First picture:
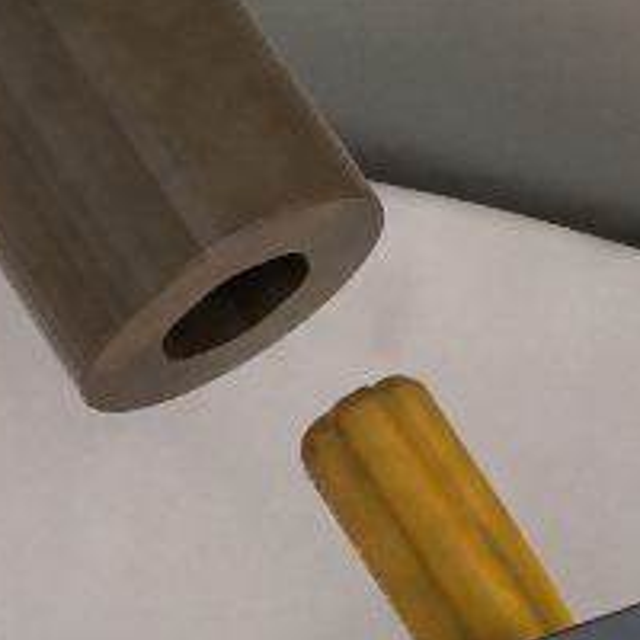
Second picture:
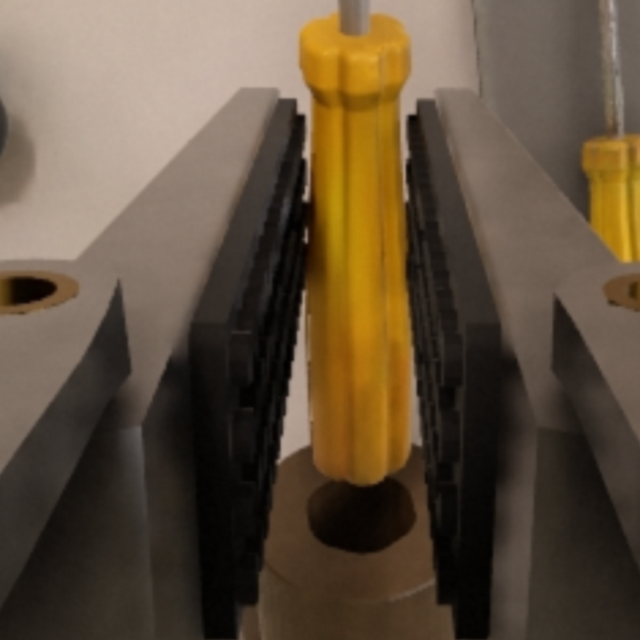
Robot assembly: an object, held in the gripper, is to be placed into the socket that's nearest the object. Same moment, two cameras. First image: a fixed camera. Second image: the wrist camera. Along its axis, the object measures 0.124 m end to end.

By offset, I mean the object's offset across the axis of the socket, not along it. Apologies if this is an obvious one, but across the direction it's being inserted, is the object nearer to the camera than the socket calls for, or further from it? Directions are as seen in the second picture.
nearer
